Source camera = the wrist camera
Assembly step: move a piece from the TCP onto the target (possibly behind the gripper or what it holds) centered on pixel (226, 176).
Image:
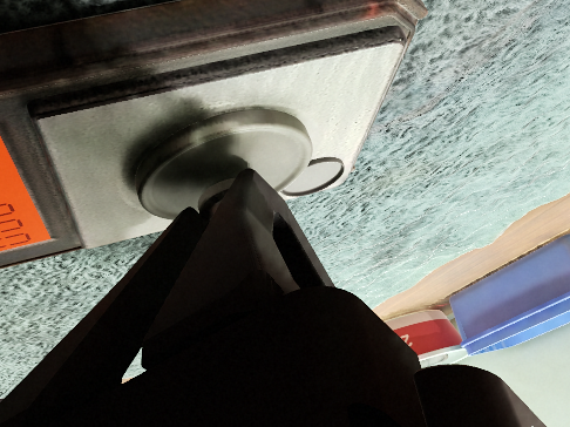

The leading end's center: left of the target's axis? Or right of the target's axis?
Left

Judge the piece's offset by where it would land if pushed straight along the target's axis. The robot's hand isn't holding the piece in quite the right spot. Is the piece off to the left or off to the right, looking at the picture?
It's off to the left.

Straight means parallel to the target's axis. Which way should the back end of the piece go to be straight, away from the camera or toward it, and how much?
Away from the camera, 8 degrees.

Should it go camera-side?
Yes.

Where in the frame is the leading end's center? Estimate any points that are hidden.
x=229, y=197

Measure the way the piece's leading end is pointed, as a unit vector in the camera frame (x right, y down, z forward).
[-0.24, -0.78, 0.58]

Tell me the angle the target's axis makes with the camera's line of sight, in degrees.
64

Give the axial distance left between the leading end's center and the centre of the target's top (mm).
5

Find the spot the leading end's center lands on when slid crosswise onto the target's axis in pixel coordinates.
x=232, y=191
